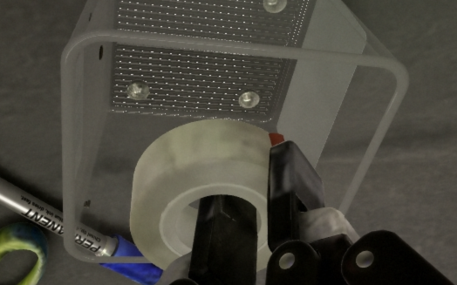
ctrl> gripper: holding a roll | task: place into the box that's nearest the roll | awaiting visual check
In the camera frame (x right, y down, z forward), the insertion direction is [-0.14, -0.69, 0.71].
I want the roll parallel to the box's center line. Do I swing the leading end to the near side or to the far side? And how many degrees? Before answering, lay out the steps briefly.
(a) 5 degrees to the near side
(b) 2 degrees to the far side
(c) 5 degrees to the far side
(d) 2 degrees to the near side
If it were straight, the roll would be seen about 47° from end-on
It's seen about 42° from end-on
Its rear end leans 47 - 42 = 5° to the near side, so its leading end points to the far side
So: a
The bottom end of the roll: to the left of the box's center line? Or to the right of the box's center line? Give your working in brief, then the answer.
Leading end at (217, 181), box at (222, 174)
Gap along the axis ≈ 2.9 mm
Pushed straight in, it lands at (216, 174)
Its miss has a component of 5.7 px left
Scale that way ≈ 3.03 px/mm
Offset = 5.7 / 3.03 = 1.9 mm
So: left
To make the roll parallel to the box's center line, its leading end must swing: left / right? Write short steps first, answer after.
Leading end at (217, 181)
10 mm back along its center line: (219, 202)
If it were straight, that would be at (221, 204)
The difference has a component of 1.4 px left
At about 3.2 px/mm, that's 1.4 / 3.2 = 0.4 mm
Its rear end leans asin(0.4 / 10) = 2° that way, so its leading end points right
So: left
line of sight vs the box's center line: 47 degrees
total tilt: 6 degrees
